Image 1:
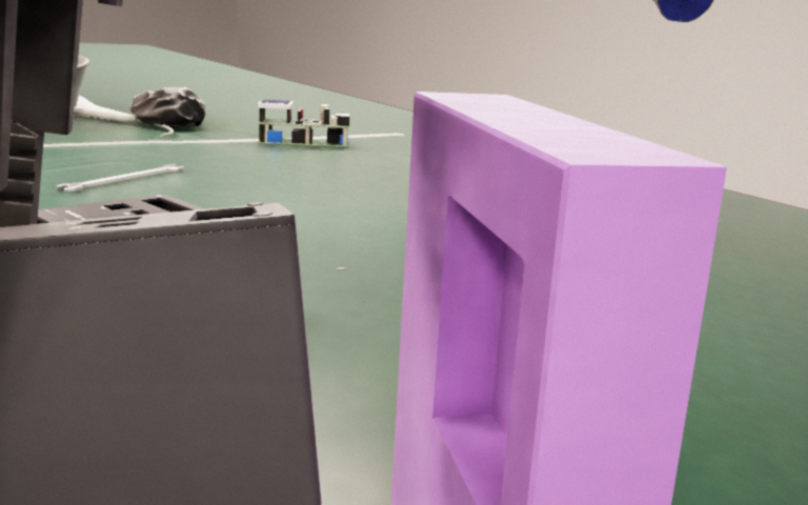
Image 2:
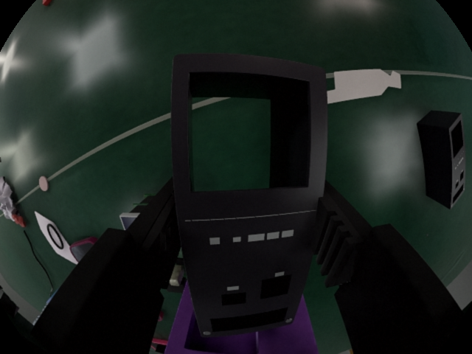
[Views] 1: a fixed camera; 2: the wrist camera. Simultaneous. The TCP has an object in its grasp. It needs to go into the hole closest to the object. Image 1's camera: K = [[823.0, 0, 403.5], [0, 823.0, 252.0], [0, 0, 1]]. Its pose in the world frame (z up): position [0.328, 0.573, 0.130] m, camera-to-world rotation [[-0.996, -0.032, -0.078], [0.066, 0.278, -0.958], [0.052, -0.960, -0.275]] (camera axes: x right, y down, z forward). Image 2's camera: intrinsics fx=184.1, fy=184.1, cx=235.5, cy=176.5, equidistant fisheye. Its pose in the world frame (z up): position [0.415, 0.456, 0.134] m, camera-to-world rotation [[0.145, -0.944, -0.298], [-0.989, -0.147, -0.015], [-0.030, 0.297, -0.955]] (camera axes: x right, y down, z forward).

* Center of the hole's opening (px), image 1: (470, 353)
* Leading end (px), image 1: (299, 336)
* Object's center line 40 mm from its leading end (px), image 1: (46, 366)
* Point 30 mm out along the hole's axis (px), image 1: (286, 359)
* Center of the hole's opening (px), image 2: (223, 321)
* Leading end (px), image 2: (240, 298)
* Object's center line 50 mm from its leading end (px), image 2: (240, 209)
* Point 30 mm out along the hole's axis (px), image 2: (221, 294)
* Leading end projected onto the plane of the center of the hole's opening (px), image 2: (239, 322)
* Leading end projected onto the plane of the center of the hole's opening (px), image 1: (455, 331)
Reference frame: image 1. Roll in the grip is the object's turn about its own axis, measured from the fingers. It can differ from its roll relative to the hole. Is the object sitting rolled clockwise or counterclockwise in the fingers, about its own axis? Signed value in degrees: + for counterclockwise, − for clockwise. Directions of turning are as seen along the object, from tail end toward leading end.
10
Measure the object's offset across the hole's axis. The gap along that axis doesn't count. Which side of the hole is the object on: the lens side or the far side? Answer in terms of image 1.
the far side
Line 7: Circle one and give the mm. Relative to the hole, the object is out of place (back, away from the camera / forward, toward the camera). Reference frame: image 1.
Back, away from the camera, 8 mm
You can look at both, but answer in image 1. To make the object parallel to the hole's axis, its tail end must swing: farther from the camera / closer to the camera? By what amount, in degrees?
Closer, 1°
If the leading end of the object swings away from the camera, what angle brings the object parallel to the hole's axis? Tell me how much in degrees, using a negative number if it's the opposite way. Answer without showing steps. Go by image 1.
1
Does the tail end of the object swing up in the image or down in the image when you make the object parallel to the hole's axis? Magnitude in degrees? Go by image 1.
Up, 5°
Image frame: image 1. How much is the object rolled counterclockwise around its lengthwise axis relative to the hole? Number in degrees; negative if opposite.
11
